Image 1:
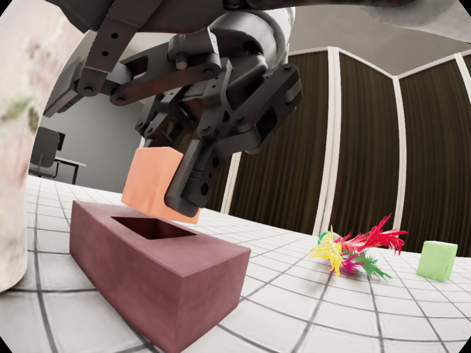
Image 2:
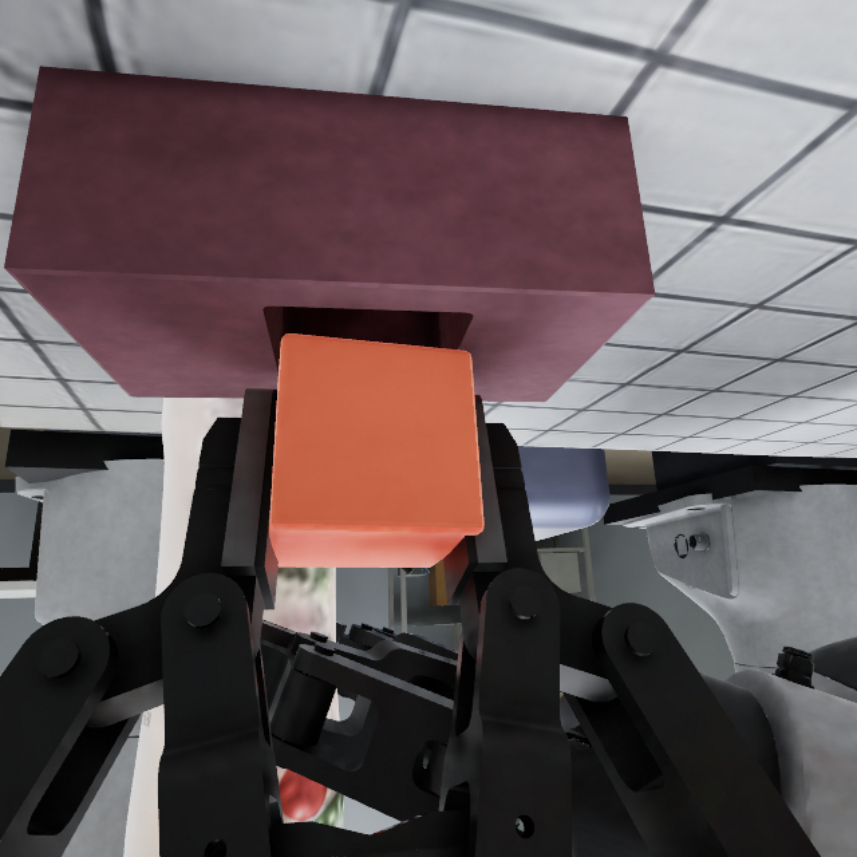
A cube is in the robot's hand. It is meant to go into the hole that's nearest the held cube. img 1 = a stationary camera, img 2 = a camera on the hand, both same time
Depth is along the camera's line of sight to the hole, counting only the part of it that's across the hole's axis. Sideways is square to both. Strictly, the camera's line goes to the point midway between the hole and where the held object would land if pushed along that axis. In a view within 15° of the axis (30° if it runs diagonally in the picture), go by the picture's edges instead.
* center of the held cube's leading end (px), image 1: (157, 213)
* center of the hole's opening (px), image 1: (153, 226)
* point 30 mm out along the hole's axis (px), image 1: (162, 176)
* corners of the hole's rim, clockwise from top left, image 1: (109, 216), (156, 218), (198, 234), (148, 240)
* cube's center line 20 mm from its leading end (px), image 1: (166, 181)
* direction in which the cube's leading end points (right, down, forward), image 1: [-0.23, 0.95, -0.20]
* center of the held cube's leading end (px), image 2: (365, 383)
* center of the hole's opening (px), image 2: (366, 352)
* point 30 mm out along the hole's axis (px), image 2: (367, 490)
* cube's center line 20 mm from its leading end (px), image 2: (365, 474)
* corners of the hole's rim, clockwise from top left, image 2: (261, 305), (475, 312), (441, 385), (280, 382)
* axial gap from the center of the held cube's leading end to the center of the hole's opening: 8 mm
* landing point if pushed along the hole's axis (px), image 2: (365, 348)
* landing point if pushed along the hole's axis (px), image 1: (155, 226)
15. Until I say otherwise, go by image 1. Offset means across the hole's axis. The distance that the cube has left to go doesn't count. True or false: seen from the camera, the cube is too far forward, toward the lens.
False
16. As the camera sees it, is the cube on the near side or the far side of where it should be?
the far side
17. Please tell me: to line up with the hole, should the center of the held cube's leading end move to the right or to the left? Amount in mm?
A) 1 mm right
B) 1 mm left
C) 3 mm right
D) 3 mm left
B
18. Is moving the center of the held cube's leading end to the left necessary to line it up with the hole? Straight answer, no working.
yes
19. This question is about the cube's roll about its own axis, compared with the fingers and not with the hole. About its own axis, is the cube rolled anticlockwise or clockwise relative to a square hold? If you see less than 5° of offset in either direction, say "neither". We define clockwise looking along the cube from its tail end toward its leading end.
clockwise
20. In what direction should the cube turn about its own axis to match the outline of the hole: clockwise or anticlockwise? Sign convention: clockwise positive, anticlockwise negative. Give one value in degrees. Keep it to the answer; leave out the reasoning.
-6.8
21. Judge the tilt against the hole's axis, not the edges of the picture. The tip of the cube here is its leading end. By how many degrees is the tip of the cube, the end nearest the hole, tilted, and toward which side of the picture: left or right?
4.1° to the left
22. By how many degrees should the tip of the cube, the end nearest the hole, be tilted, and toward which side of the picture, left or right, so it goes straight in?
4.1° to the right
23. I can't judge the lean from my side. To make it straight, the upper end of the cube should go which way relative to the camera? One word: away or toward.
toward
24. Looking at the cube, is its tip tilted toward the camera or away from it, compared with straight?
toward
